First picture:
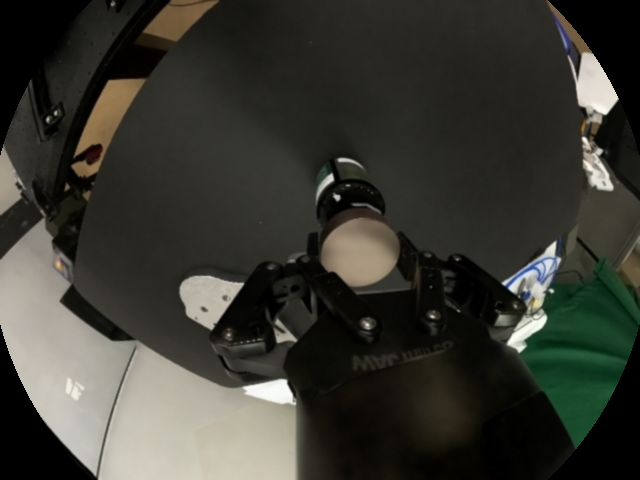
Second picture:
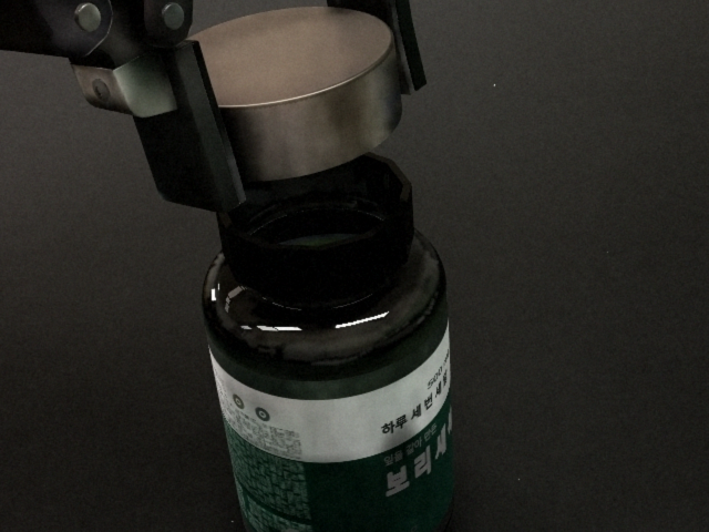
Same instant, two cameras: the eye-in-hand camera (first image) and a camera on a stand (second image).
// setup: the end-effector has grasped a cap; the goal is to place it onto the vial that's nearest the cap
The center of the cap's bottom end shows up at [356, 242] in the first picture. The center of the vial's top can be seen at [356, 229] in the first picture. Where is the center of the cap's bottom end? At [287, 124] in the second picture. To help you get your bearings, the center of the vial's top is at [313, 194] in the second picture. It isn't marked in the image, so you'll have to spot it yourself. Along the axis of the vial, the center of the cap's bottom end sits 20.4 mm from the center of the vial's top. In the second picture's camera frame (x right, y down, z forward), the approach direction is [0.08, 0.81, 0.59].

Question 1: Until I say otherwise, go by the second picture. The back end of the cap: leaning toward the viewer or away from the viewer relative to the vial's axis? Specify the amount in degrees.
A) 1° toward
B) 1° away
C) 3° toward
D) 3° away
D

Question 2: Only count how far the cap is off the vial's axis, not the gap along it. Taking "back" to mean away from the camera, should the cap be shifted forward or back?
back

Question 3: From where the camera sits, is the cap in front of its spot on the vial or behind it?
in front
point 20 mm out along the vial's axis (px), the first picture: [361, 244]
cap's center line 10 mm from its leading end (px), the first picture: [359, 249]
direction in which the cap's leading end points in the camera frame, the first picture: [-0.03, -0.50, 0.86]
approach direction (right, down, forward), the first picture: [-0.03, -0.57, 0.82]
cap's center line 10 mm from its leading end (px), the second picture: [279, 84]
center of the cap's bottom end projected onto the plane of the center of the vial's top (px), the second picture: [296, 197]
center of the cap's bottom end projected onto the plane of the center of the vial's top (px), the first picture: [352, 227]
